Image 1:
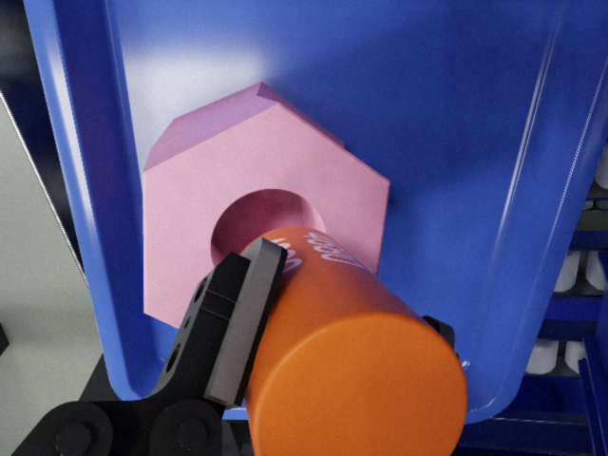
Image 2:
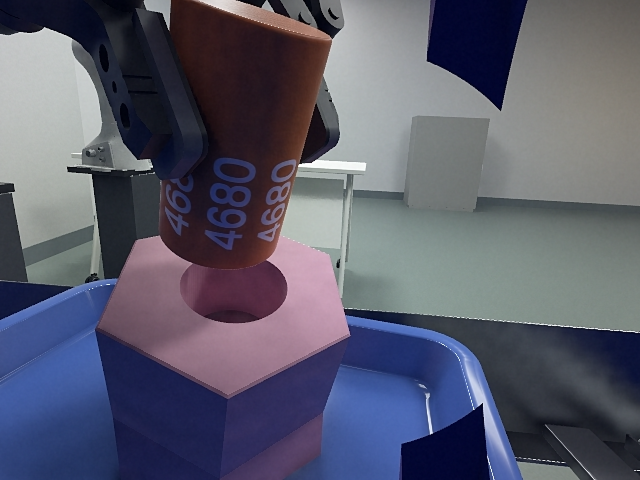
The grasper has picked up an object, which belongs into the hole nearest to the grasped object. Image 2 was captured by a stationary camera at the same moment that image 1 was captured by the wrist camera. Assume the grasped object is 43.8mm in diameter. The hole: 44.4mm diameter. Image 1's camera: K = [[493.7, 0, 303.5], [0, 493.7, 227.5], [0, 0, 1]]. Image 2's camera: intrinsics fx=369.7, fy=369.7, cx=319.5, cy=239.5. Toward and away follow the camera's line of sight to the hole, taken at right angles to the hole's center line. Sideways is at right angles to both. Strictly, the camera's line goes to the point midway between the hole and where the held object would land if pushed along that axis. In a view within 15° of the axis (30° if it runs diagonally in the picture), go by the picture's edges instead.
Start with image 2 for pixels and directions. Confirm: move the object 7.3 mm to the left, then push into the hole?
No. That move goes the wrong way. Tilt the object's rear end 5 degrees to the left, pivoting on its leading end. Shift the object 7.3 mm to the right. Then guide it straight in.
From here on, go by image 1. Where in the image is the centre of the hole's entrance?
(270, 246)
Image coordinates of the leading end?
(292, 289)
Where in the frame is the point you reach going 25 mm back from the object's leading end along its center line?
(308, 318)
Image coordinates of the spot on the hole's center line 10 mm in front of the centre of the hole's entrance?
(275, 255)
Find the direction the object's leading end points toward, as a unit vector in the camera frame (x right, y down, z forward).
[-0.21, -0.22, 0.95]
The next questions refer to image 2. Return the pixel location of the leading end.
(220, 233)
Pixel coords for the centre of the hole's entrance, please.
(235, 283)
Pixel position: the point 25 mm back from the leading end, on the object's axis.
(230, 175)
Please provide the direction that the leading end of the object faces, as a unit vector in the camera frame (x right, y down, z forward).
[-0.28, 0.80, 0.53]
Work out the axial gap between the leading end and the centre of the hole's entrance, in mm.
25.1 mm
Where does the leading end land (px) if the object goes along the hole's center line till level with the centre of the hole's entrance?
(217, 282)
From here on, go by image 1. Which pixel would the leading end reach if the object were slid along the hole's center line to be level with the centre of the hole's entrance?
(278, 262)
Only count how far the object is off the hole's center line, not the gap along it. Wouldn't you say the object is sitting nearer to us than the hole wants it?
No
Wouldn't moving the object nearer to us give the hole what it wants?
Yes
